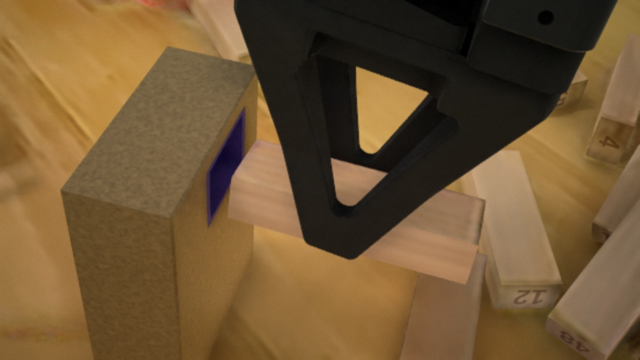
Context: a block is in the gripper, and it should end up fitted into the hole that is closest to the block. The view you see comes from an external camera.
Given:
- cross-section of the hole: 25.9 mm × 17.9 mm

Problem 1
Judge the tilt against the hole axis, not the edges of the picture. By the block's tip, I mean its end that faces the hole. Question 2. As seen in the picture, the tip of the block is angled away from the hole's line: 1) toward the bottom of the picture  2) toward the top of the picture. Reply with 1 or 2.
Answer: 2

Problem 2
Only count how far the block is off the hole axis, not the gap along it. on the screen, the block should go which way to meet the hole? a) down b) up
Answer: b
